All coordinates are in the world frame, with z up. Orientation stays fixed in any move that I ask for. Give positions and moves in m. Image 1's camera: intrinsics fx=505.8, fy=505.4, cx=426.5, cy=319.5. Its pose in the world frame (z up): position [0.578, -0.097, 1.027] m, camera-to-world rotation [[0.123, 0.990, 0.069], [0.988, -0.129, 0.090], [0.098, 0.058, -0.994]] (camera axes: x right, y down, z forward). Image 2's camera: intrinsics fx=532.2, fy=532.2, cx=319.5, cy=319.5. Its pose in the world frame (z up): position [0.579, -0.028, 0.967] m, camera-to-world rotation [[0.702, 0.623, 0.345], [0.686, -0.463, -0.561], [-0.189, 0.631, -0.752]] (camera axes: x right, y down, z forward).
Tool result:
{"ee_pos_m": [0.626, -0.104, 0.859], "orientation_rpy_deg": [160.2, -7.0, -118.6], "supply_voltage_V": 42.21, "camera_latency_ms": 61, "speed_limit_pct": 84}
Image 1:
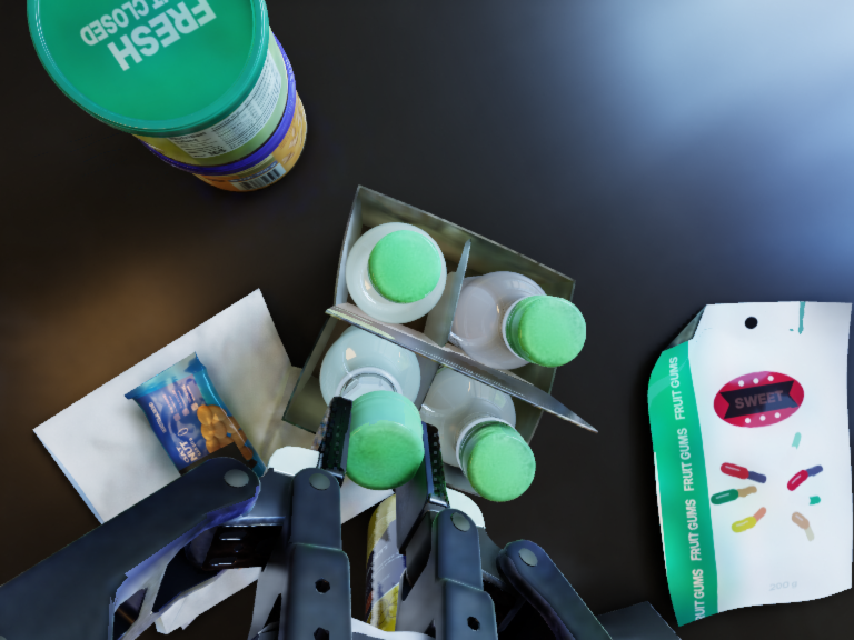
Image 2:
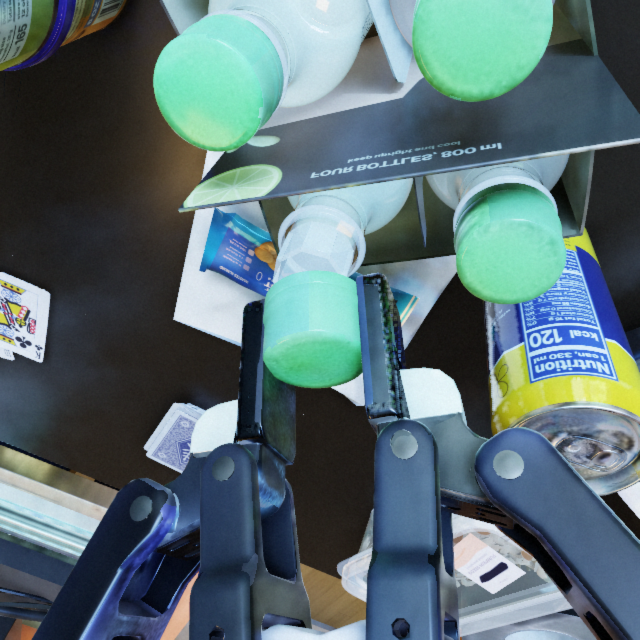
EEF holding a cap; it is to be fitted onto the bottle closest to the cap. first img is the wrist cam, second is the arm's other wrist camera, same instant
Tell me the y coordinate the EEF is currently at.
-0.104
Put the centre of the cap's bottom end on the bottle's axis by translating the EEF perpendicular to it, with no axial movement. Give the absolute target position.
[0.624, -0.108, 0.859]
